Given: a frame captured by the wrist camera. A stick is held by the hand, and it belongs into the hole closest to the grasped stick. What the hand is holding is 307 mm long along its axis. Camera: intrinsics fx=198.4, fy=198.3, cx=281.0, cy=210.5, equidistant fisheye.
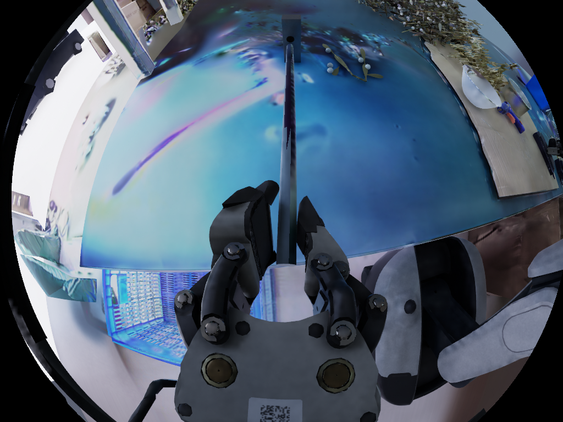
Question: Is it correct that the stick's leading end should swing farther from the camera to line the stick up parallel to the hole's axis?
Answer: No

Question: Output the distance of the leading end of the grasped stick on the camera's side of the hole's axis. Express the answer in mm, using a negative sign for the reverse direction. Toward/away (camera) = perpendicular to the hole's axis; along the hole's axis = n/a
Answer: -7.6

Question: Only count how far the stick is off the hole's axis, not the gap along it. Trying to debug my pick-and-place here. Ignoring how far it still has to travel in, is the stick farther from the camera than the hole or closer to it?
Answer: Farther

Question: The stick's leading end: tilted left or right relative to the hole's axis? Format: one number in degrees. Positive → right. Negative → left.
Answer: -1

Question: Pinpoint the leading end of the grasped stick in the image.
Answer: [289, 46]

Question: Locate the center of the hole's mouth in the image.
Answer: [290, 39]

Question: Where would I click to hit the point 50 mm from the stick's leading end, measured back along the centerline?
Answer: [289, 57]

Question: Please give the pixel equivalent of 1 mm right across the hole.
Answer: 0.6

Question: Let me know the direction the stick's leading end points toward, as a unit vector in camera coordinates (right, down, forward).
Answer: [0.03, -0.92, 0.40]

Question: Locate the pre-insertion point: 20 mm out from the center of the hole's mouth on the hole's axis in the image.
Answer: [290, 44]

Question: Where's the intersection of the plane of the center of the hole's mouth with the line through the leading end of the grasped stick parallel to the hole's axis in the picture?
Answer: [290, 43]

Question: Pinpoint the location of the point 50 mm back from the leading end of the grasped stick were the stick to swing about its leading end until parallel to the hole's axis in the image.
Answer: [289, 62]
